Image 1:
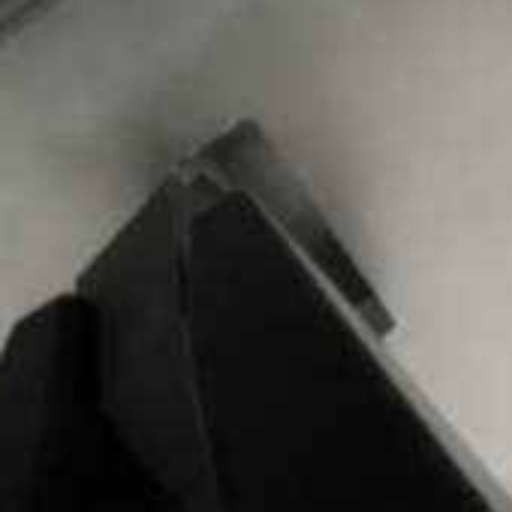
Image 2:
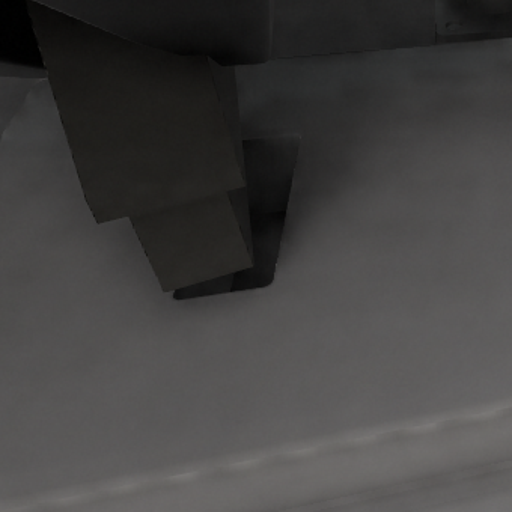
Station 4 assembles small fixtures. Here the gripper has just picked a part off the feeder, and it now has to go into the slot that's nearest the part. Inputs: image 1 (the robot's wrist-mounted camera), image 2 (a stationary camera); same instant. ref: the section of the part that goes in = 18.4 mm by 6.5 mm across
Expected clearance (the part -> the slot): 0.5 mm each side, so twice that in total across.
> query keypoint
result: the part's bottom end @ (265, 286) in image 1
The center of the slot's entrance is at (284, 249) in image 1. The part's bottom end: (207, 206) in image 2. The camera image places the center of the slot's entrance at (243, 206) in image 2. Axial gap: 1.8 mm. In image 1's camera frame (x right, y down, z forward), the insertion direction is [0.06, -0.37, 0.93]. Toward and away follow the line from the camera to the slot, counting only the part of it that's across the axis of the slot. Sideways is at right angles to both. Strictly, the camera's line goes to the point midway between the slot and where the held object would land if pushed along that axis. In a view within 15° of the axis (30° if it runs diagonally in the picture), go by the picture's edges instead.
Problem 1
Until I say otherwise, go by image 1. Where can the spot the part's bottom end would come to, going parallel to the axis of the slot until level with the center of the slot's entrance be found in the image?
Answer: (268, 278)

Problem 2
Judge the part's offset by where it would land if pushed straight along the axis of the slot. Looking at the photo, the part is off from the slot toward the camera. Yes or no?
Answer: No

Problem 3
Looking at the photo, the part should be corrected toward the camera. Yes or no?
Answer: Yes

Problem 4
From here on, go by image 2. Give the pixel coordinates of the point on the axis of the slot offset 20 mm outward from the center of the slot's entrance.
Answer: (176, 28)

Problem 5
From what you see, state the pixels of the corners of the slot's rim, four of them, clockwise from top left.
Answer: (220, 142), (300, 133), (271, 284), (170, 299)

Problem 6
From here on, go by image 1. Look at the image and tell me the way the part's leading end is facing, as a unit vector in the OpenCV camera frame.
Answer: [0.09, -0.33, 0.94]

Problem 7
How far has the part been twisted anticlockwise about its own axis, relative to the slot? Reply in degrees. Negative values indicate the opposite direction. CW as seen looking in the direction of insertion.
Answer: +13

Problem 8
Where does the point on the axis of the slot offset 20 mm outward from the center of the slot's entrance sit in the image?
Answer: (248, 351)

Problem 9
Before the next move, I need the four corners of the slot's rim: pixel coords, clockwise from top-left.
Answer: (167, 170), (250, 115), (397, 325), (316, 374)

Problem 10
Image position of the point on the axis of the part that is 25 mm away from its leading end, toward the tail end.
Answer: (199, 416)

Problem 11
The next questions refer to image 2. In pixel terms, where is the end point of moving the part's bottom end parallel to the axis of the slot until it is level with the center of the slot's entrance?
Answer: (212, 220)

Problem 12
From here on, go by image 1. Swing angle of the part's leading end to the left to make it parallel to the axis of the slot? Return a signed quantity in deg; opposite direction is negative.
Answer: +2

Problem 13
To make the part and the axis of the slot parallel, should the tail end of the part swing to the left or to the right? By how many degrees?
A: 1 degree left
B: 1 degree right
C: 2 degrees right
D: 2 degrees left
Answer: C

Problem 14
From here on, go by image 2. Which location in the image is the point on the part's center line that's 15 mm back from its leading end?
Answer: (154, 68)

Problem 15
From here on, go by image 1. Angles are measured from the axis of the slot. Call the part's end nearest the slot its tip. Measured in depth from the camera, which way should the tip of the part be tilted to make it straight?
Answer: Toward the camera

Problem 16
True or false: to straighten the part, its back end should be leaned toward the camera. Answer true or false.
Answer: false
